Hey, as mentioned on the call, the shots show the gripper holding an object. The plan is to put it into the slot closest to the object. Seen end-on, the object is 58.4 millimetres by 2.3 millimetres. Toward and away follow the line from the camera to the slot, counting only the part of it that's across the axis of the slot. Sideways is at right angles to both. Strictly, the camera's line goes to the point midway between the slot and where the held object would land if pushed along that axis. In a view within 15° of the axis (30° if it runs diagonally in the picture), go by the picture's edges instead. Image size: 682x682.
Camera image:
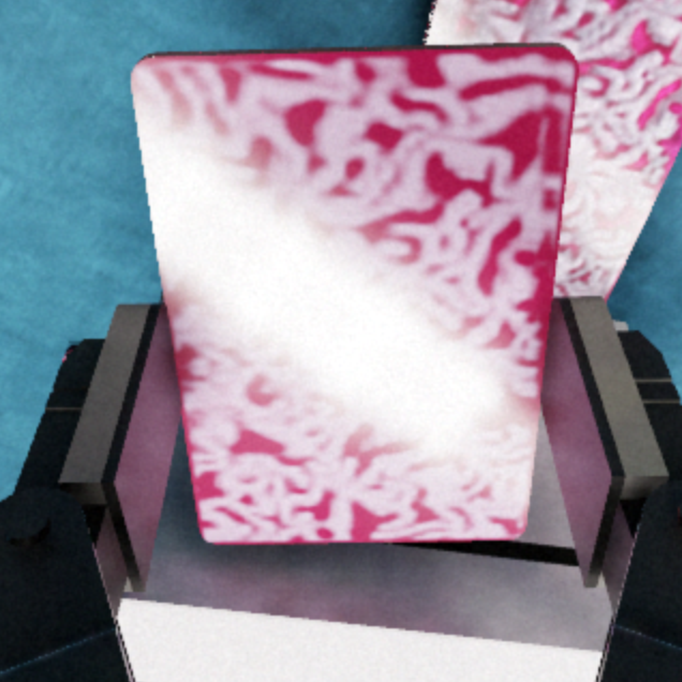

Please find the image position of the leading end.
(362, 537)
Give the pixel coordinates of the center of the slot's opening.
(471, 544)
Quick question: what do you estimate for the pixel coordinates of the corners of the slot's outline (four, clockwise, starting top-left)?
(321, 518), (615, 554), (619, 570), (320, 534)
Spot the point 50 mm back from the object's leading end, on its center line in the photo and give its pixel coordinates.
(358, 302)
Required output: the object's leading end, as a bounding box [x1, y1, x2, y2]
[205, 530, 521, 544]
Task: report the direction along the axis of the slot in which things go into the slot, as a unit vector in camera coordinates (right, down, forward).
[-0.16, 0.74, 0.66]
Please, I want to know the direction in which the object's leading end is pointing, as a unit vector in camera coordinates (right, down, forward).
[0.03, 0.84, 0.54]
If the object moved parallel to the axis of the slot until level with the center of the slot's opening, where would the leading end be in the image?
(354, 563)
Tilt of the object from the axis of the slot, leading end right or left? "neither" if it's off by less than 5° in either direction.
Right
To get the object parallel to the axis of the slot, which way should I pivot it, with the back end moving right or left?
Right
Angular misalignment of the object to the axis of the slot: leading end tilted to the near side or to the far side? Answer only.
Near side
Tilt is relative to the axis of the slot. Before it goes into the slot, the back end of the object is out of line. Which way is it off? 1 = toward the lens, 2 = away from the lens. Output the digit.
2
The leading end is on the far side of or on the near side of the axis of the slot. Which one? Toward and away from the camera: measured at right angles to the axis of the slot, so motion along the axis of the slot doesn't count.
Near side
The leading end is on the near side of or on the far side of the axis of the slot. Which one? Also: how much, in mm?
Near side, 14.8 mm
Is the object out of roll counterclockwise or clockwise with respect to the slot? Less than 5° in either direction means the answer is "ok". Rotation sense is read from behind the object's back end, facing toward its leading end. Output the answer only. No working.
ok
